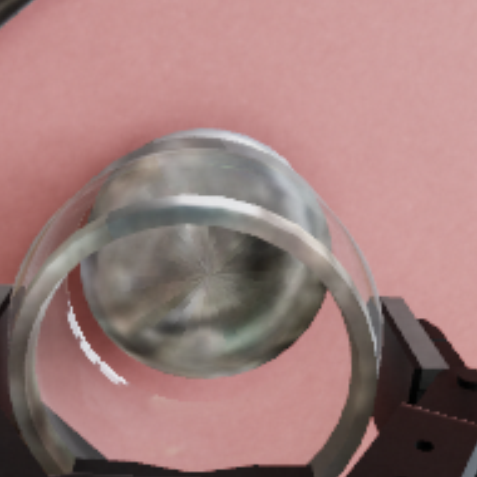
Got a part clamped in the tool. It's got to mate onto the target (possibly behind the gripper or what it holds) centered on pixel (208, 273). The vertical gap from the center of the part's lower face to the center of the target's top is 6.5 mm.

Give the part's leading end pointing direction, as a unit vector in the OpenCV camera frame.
[0.00, -0.25, 0.97]

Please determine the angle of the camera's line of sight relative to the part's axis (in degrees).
17

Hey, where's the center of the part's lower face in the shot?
(198, 283)

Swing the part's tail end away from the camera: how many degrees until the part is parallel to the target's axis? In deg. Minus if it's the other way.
+5

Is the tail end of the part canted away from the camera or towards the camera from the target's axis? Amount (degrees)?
5° towards

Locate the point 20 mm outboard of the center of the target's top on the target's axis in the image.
(213, 303)

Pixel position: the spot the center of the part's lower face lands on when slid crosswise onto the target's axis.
(209, 282)

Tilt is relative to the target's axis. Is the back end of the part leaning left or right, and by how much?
Left, 3°

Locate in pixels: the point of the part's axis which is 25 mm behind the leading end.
(196, 316)

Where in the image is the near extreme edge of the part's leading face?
(178, 145)

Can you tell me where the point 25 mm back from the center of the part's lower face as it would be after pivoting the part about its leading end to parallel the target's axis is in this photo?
(203, 324)
